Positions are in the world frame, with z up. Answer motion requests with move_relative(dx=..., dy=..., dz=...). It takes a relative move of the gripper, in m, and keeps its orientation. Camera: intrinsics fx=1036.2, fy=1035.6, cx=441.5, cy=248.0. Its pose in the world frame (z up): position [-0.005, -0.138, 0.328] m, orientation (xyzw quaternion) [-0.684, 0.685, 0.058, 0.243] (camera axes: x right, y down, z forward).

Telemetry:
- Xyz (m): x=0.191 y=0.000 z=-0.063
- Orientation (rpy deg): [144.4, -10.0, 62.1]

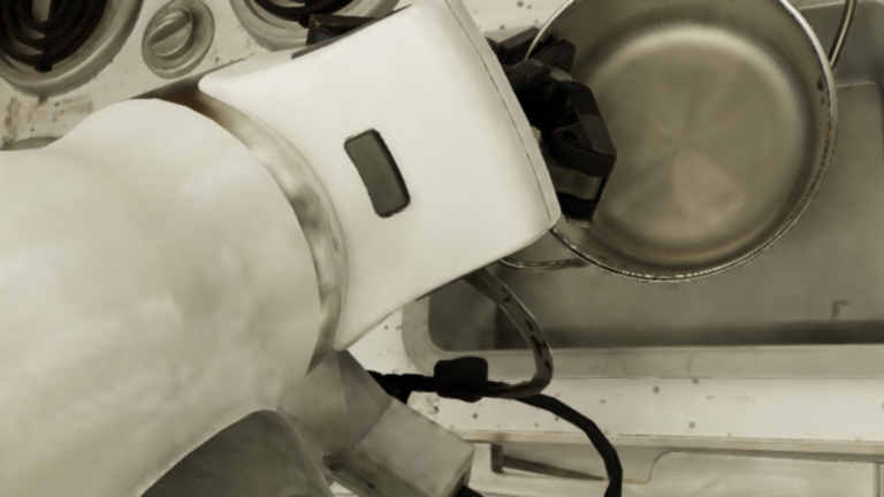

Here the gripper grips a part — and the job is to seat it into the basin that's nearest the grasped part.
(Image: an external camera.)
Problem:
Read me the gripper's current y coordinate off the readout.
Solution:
0.000 m
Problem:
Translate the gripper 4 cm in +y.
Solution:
move_relative(dx=0.000, dy=0.040, dz=0.000)
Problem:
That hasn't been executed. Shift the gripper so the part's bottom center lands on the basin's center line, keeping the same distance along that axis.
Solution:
move_relative(dx=-0.010, dy=0.019, dz=0.000)
